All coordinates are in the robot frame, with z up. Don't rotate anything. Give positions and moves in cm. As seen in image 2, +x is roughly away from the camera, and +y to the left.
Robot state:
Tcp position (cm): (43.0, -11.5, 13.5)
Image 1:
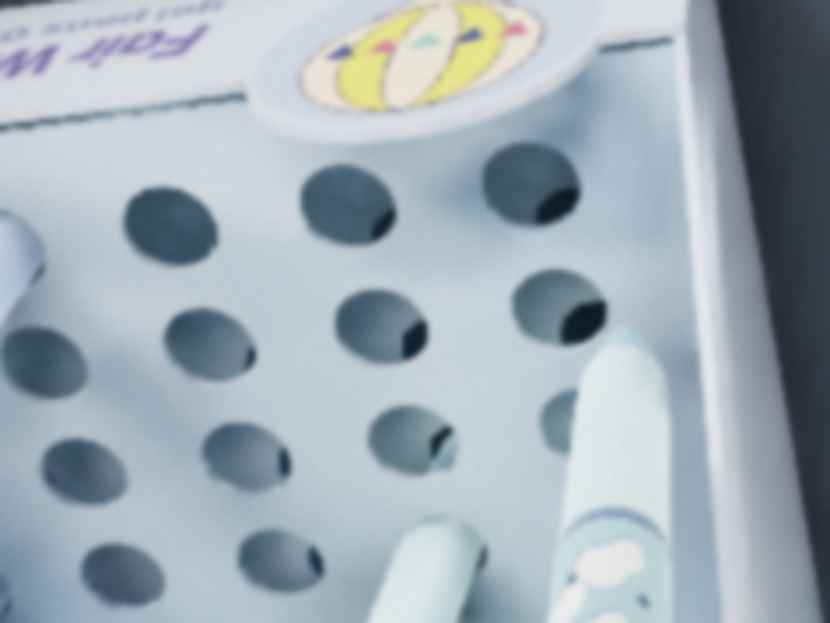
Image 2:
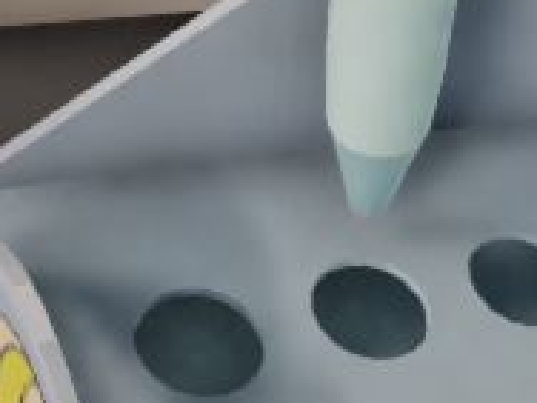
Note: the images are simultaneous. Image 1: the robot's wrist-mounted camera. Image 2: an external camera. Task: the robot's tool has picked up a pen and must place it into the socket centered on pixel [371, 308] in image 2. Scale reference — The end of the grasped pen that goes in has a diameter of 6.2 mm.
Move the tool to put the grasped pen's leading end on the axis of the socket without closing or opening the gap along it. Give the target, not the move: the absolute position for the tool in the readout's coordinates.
(42.2, -11.8, 13.5)
